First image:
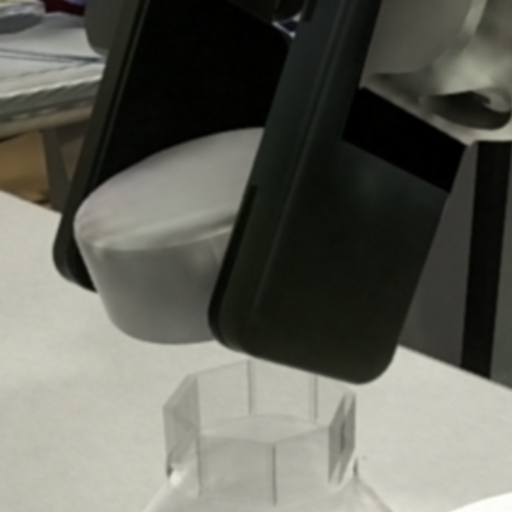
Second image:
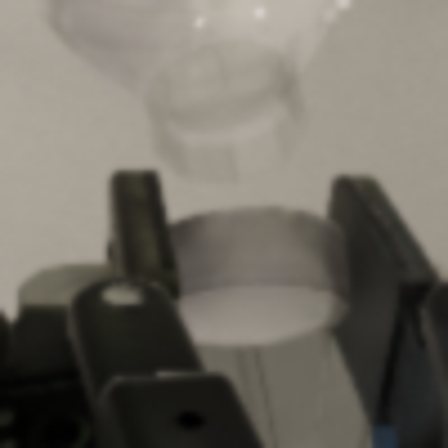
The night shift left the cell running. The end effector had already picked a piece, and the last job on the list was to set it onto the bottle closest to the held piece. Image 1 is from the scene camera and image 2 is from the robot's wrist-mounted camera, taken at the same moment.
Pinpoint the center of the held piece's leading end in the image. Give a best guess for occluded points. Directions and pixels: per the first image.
(230, 277)
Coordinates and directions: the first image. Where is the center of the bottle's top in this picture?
(260, 400)
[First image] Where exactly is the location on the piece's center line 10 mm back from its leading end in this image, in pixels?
(205, 198)
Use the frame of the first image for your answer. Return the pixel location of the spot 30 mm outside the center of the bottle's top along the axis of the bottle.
(252, 160)
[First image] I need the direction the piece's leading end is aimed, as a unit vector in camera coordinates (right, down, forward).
[0.24, 0.77, 0.59]
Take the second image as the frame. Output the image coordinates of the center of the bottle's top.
(232, 138)
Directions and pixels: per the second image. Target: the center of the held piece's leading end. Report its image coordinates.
(245, 242)
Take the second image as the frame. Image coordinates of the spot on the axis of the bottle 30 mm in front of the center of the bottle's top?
(267, 304)
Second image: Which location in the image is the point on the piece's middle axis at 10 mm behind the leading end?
(248, 307)
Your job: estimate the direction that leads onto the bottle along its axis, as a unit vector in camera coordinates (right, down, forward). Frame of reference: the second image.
[-0.06, -0.71, 0.70]
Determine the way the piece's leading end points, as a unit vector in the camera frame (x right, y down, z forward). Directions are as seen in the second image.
[0.03, -0.86, 0.51]
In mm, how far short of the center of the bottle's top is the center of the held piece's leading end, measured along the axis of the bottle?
17 mm
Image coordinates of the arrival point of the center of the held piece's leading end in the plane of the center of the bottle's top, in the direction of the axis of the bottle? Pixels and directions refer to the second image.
(227, 153)
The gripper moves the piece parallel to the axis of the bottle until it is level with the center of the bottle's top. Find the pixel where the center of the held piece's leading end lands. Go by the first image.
(236, 407)
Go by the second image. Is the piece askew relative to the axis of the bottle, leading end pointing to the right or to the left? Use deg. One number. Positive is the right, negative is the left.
8.2
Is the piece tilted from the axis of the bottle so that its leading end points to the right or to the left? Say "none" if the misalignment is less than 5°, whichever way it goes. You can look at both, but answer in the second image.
Right
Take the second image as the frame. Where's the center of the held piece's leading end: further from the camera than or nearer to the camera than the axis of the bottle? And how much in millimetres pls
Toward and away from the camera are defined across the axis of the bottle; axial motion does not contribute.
3 mm further
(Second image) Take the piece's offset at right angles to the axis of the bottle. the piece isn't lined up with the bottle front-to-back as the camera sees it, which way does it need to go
forward, toward the camera
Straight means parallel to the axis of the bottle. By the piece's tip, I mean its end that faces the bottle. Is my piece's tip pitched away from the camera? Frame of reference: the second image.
No.
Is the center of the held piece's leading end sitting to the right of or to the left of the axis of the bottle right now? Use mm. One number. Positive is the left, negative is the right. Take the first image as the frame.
3
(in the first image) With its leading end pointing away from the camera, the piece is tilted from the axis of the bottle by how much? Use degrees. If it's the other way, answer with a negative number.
4.8
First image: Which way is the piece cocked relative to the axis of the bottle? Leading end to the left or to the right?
Right
